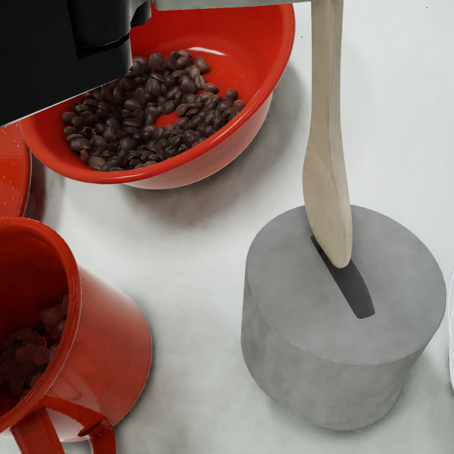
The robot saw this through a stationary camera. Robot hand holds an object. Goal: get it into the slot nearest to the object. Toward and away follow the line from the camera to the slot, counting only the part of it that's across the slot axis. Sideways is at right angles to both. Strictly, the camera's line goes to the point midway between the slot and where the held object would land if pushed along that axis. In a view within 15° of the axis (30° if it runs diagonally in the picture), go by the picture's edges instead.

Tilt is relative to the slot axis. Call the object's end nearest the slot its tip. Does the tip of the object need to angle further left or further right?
Further left

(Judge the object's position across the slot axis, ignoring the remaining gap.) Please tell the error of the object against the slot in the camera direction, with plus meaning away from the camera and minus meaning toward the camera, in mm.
+5.2 mm

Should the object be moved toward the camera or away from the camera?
toward the camera

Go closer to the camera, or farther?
Closer.

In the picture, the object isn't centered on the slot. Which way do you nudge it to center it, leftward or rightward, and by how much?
Rightward, 6.9 mm
